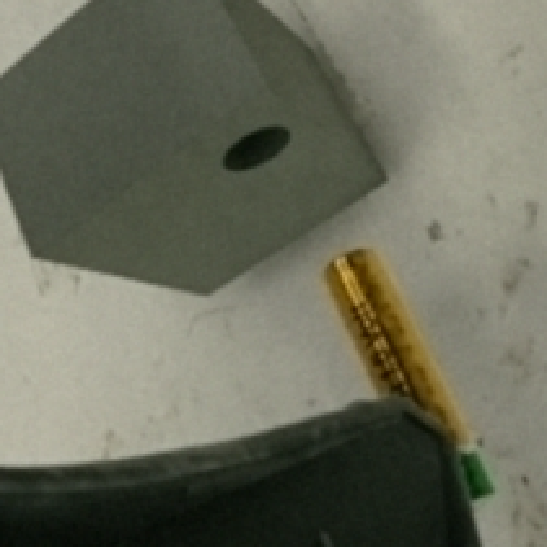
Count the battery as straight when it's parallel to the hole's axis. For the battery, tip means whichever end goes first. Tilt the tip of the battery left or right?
Left

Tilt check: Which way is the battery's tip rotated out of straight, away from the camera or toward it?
The tip is rotated 10° away from the camera.

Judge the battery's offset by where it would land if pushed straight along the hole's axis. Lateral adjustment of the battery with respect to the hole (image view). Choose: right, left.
Left

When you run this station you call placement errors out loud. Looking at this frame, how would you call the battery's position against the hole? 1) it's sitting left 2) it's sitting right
2

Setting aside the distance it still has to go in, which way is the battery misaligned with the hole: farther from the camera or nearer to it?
Nearer
